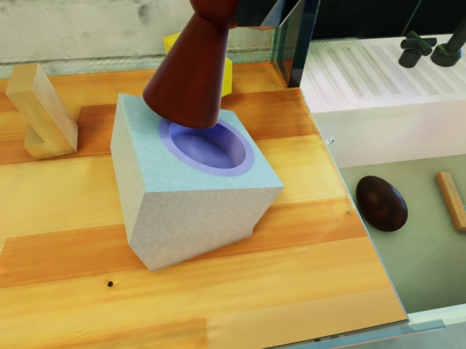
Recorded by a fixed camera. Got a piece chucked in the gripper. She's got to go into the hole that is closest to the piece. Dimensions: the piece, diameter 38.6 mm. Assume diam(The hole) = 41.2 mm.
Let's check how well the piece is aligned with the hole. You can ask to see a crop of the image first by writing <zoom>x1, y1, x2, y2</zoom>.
<zoom>40, 0, 270, 230</zoom>
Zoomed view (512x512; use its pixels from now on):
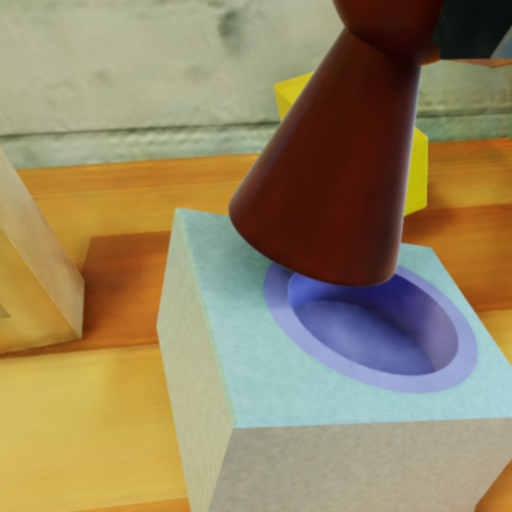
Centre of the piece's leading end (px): [315, 238]
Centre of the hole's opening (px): [377, 312]
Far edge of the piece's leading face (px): [331, 208]
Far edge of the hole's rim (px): [388, 270]
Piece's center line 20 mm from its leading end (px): [345, 154]
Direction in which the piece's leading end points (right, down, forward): [-0.41, 0.72, 0.56]
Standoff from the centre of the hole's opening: 7.9 mm
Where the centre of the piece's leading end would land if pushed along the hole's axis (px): [306, 266]
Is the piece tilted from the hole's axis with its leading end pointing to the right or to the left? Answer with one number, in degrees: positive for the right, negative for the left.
-0.9
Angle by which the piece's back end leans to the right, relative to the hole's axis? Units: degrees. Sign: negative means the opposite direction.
0.9
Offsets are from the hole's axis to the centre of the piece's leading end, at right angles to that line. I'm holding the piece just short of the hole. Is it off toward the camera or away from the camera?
It's off away from the camera.
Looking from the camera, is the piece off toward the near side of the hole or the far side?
Far side
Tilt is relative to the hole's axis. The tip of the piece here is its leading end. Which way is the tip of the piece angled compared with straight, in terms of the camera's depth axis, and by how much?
Toward the camera, 2.5°
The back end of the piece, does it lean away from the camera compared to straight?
Yes
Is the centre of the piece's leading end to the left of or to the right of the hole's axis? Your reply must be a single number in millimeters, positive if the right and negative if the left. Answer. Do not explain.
-18.8
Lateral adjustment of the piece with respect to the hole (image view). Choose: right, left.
Right
